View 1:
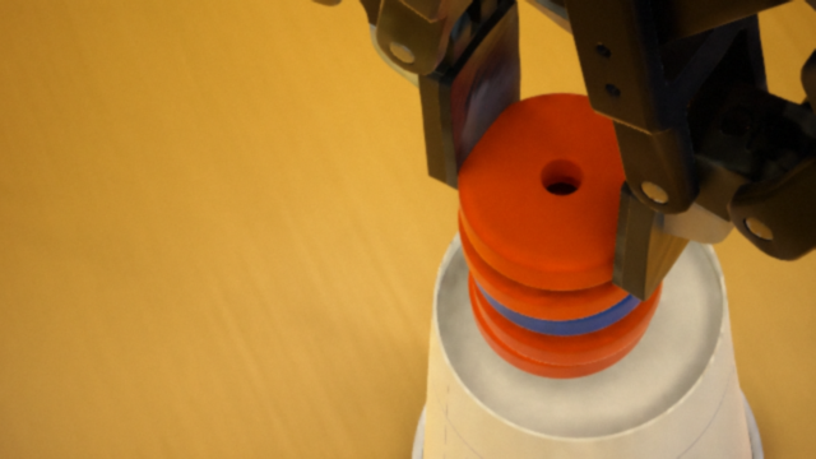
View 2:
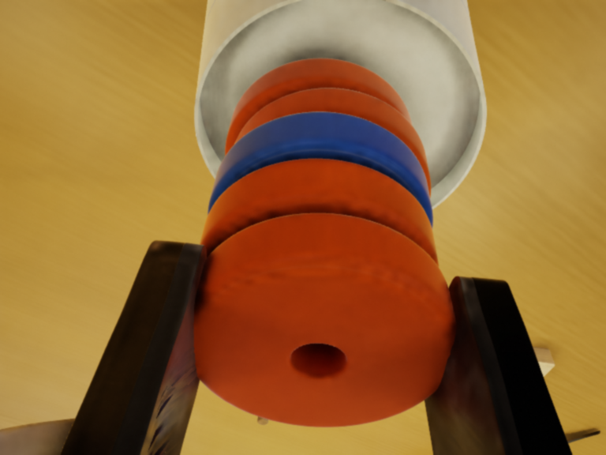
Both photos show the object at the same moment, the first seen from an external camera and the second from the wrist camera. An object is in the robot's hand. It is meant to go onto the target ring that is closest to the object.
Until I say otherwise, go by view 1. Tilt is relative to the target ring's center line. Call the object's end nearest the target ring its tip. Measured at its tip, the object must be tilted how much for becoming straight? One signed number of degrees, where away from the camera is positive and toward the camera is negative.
+4°
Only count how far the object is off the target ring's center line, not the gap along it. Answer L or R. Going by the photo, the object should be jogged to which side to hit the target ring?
L
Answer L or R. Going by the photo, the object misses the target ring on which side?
R
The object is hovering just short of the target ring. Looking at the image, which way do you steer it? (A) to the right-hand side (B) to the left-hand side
B
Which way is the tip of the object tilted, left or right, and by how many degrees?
Left, 2 degrees
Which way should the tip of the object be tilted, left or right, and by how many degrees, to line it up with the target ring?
Right, 2 degrees
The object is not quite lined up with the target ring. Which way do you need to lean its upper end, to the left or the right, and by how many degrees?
To the left, 2°
